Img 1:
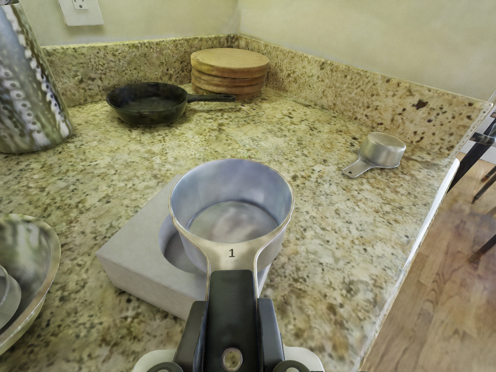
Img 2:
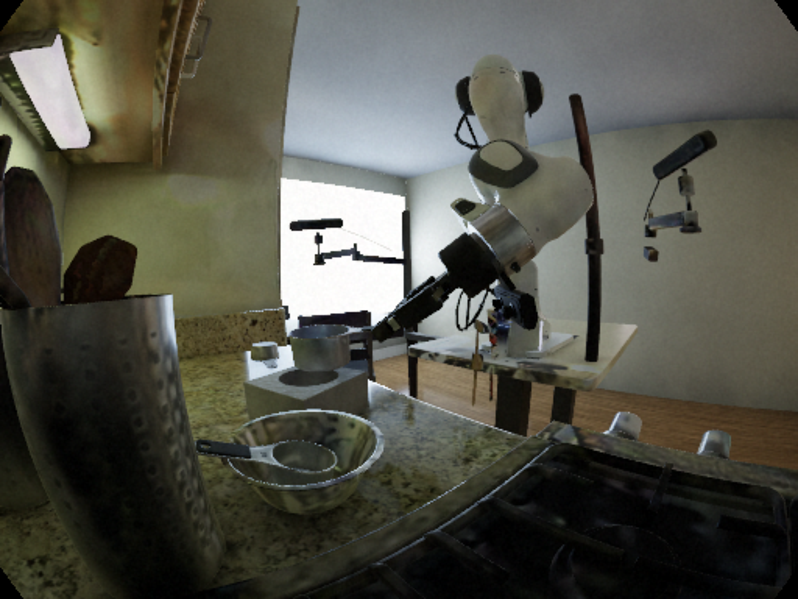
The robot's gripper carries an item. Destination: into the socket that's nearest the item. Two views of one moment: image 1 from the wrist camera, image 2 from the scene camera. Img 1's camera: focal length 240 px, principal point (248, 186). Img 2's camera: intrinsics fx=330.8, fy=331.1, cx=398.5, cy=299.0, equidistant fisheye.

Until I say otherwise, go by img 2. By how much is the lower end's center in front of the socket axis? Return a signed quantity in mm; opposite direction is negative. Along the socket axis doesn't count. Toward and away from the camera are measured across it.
-16.7

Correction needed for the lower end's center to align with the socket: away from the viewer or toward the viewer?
toward

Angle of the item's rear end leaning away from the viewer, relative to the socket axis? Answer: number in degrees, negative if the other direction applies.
-3

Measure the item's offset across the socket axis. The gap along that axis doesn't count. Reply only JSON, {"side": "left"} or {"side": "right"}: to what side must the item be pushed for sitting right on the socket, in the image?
{"side": "left"}

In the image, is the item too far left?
No

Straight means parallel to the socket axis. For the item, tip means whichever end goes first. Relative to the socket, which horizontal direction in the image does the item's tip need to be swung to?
Left

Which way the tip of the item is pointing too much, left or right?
It points too much to the right.
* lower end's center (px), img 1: (233, 234)
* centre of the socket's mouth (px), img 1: (207, 230)
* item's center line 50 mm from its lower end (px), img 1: (232, 188)
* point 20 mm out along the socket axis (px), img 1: (206, 215)
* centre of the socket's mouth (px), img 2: (308, 376)
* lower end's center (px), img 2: (322, 362)
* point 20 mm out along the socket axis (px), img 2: (307, 362)
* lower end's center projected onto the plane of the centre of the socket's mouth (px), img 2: (322, 372)
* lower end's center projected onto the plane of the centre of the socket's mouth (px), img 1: (232, 244)

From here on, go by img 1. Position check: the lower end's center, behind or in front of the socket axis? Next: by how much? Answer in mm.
in front, 14.9 mm

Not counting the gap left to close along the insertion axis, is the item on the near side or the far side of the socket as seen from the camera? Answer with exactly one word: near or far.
near
